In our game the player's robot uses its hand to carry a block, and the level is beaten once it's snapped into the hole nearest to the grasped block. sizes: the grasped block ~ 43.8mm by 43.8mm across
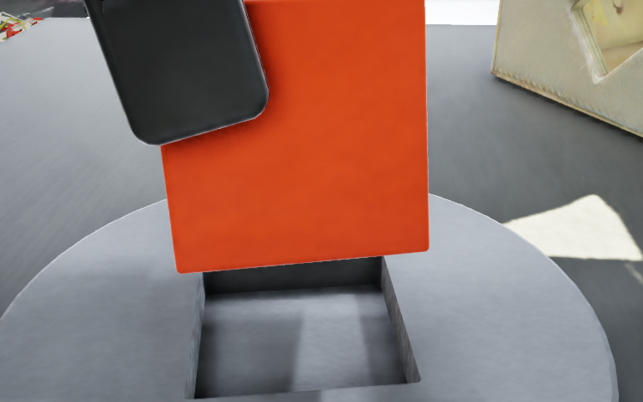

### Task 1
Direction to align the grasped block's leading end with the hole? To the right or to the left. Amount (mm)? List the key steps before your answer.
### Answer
Leading end at x=297, y=227, hole at x=297, y=313
Gap along the axis ≈ 22.2 mm
Pushed straight in, it lands at x=300, y=311
Its miss has a component of 3.2 px to the right
Scale that way ≈ 4.52 px/mm
Offset = 3.2 / 4.52 = 0.7 mm
Answer: left, 0.7 mm
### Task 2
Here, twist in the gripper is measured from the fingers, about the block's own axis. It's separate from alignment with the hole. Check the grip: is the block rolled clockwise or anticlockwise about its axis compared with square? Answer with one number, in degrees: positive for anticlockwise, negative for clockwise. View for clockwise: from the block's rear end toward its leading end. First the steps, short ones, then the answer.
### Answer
Across its leading end, its midline runs from x=189, y=236 to x=403, y=218
Square in the fingers, that would run from x=189, y=235 to x=403, y=218
So it's rolled about 1° anticlockwise
Answer: 1
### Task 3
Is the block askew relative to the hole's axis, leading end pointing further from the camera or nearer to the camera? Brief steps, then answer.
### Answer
If it were straight, the block would be seen about 58° from end-on
It's seen about 73° from end-on
Its rear end leans 73 - 58 = 15° further from the camera, so its leading end points nearer to the camera
Answer: nearer
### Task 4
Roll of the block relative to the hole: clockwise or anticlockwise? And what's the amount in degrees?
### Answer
anticlockwise, 1°
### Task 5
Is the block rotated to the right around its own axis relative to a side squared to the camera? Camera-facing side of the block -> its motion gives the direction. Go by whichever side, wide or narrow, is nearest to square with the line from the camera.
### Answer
yes
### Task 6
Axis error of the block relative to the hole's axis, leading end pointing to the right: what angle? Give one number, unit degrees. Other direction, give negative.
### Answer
2
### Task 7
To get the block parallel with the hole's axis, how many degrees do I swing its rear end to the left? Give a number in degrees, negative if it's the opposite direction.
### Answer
-2
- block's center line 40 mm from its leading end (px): x=282, y=24
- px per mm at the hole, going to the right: 4.5
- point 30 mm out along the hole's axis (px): x=293, y=195
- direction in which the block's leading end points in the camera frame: [0.06, 0.96, 0.26]
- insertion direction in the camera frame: [0.01, 0.87, 0.50]
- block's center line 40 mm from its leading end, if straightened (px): x=291, y=31
